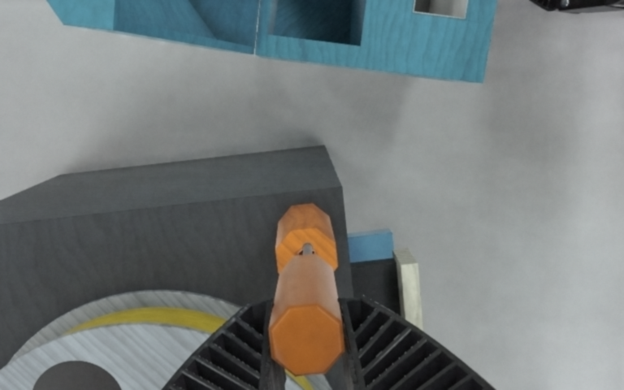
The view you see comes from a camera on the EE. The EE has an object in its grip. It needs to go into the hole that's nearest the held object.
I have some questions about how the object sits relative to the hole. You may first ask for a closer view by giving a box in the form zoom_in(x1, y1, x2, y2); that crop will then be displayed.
zoom_in(240, 180, 360, 300)
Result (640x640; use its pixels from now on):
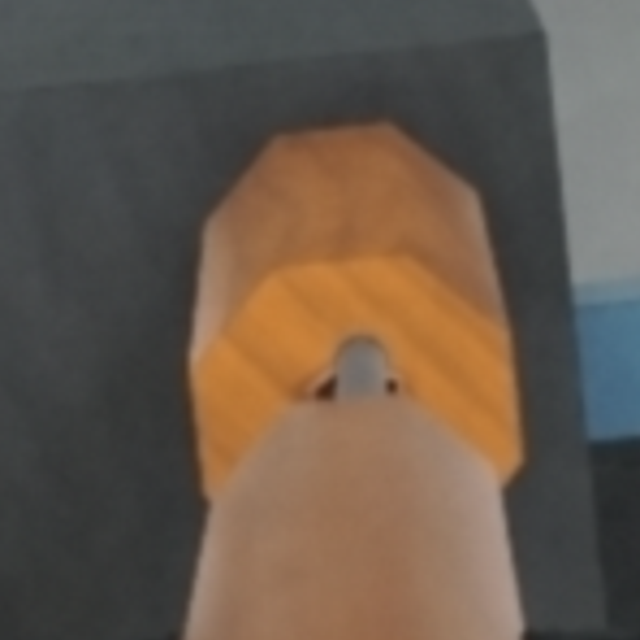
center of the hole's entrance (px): (357, 415)
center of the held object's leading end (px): (361, 356)
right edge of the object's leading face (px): (389, 354)
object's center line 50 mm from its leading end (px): (359, 542)
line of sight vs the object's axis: 10°
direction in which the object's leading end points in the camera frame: [0.00, -0.10, 0.99]
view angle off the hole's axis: 16°
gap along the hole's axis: 1.46 cm
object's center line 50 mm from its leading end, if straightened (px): (381, 626)
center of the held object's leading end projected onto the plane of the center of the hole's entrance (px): (357, 299)
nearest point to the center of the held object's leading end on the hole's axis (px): (361, 479)

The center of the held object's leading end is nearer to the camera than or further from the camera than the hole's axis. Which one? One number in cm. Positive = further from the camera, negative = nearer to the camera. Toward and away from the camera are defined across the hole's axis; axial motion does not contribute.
-0.81

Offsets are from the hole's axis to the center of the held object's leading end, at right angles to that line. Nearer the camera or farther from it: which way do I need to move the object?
Farther from it.

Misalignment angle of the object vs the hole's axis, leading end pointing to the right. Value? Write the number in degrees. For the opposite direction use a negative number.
1

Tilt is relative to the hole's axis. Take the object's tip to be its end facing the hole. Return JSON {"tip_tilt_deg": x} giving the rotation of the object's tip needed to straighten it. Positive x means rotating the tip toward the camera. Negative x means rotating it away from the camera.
{"tip_tilt_deg": 5}
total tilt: 5°
